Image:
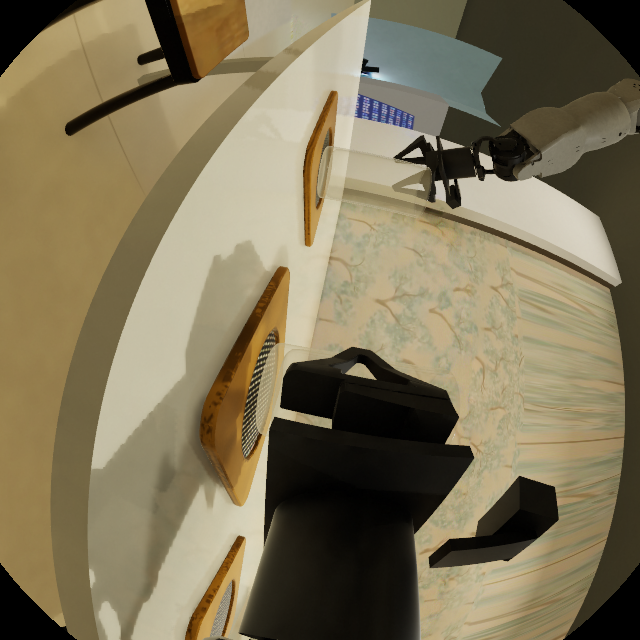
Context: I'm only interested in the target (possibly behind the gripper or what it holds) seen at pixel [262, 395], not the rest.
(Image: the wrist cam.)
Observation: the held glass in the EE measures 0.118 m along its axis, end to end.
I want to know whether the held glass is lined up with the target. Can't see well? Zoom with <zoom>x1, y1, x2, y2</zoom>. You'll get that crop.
<zoom>100, 260, 360, 520</zoom>
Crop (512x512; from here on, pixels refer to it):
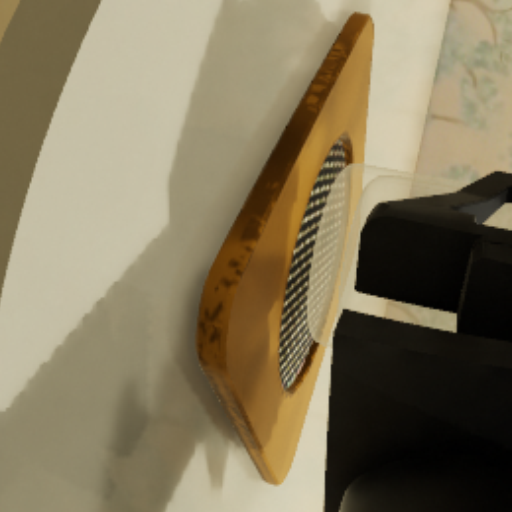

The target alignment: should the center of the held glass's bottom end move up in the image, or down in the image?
down

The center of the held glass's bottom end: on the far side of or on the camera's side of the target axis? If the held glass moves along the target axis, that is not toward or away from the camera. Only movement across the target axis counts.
camera's side

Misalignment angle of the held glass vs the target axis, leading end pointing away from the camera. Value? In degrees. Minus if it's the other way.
1
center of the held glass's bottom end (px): (329, 252)
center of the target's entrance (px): (320, 266)
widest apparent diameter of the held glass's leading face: 177 px
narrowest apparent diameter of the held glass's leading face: 33 px
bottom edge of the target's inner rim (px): (295, 390)
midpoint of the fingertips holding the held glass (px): (497, 261)
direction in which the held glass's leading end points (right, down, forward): [-0.98, -0.17, 0.04]
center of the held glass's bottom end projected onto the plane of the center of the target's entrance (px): (314, 248)
